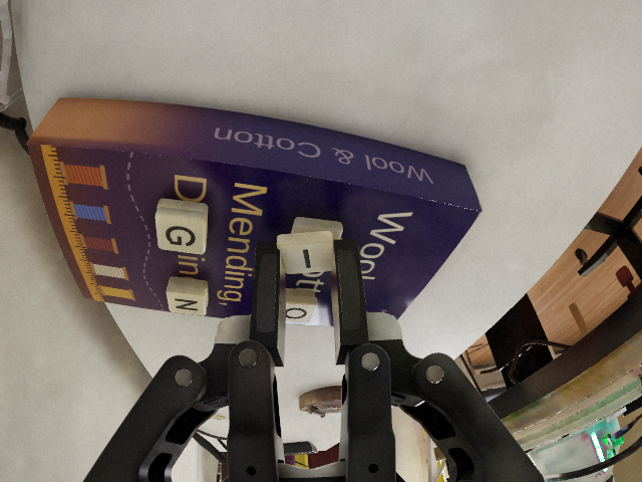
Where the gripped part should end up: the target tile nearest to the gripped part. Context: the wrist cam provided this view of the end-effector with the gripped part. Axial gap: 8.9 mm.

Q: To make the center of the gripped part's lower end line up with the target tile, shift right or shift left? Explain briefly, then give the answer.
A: Leading end at [306, 249], target tile at [314, 243]
Gap along the axis ≈ 8.9 mm
Pushed straight on, it lands at [305, 231]
Its miss has a component of 8.0 px left
Scale that way ≈ 2.56 px/mm
Offset = 8.0 / 2.56 = 3.1 mm
Answer: right
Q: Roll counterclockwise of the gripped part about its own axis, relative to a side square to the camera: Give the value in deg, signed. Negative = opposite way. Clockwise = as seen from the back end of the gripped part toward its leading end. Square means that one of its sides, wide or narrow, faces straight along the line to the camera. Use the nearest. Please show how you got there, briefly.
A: Across its leading end, its midline runs from [280, 251] to [333, 247]
Square to the camera, that would run from [280, 249] to [333, 248]
So it's rolled about 6° counterclockwise
Answer: 6
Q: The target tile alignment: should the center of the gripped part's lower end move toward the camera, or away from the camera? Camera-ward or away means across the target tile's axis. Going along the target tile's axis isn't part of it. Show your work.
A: Leading end at [306, 249], target tile at [314, 243]
Gap along the axis ≈ 8.9 mm
Pushed straight on, it lands at [305, 231]
Its miss has a component of 12.8 px toward the camera
Scale that way ≈ 1.76 px/mm
Offset = 12.8 / 1.76 = 7.3 mm
Answer: away
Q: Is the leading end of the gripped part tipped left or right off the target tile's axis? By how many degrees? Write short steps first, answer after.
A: Leading end at [306, 249]
10 mm back along its center line: [307, 272]
If it were straight, that would be at [308, 270]
The difference has a component of 1.7 px left
At about 2.9 px/mm, that's 1.7 / 2.9 = 0.6 mm
Its back end leans asin(0.6 / 10) = 3° that way, so its leading end points right
Answer: right, 3 degrees
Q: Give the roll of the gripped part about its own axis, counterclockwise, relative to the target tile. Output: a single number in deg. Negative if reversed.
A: 19
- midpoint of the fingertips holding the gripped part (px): [308, 258]
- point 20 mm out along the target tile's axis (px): [319, 284]
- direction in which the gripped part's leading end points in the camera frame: [-0.04, -0.77, 0.63]
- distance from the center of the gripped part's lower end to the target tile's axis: 7.9 mm
